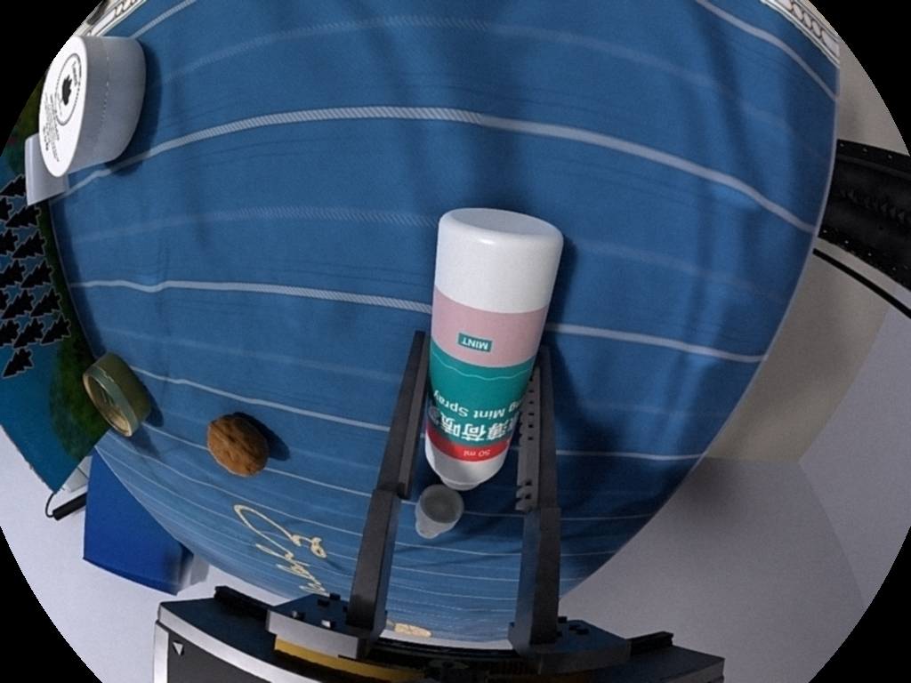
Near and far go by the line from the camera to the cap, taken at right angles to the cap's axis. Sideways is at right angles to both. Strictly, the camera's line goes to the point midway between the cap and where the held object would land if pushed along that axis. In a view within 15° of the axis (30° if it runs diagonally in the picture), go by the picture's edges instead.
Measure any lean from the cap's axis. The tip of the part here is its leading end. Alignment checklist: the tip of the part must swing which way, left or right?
left
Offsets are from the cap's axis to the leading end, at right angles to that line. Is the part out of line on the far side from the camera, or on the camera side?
On the camera side, 2 mm.
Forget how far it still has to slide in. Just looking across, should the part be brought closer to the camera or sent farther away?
farther away
